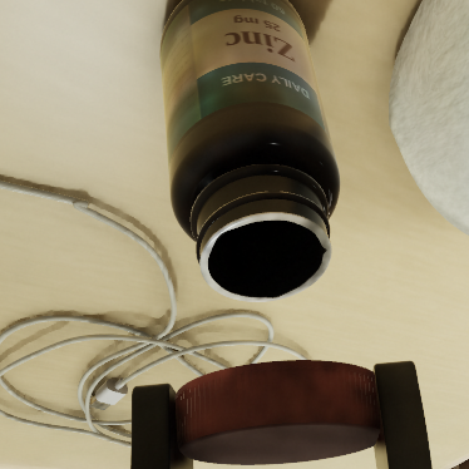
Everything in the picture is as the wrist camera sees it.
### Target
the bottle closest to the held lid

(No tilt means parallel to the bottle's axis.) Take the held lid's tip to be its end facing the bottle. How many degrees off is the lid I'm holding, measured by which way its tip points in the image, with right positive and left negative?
4.1°

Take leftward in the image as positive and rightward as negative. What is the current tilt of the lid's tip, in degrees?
-4.1°

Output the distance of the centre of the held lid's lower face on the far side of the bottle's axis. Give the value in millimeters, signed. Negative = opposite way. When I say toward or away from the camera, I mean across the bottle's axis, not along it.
-20.5

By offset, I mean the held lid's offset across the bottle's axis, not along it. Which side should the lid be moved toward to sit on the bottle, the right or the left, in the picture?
right

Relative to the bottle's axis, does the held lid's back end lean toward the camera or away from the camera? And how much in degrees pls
Away, 11.8°
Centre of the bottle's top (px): [266, 262]
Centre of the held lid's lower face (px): [278, 393]
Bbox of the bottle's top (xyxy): [200, 214, 331, 302]
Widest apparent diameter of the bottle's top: 133 px
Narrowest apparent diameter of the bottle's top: 86 px

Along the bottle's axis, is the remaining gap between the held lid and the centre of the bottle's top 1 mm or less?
No
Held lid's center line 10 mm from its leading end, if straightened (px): [285, 439]
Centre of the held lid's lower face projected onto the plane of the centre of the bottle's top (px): [251, 207]
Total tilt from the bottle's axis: 12.5°
